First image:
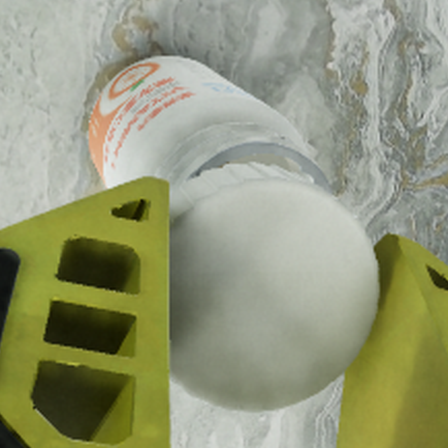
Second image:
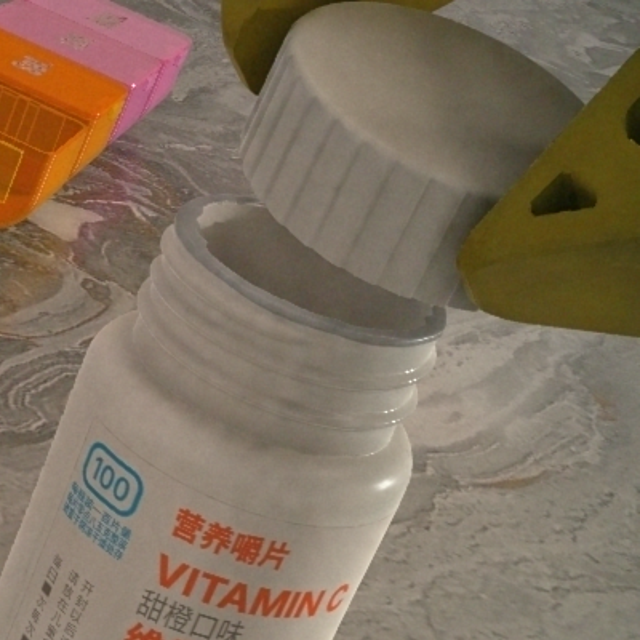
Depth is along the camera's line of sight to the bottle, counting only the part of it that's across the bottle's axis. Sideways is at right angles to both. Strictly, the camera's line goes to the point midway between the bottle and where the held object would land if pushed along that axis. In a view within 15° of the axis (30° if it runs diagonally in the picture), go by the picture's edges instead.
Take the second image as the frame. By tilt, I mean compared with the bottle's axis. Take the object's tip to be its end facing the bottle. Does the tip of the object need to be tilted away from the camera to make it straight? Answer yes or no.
no

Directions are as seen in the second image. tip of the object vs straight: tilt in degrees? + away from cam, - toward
+11°

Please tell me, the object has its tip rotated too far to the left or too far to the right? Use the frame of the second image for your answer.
Too far to the left.

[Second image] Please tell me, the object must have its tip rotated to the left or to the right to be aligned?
To the right.

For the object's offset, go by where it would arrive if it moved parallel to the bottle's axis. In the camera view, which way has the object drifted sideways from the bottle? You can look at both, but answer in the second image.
To the right
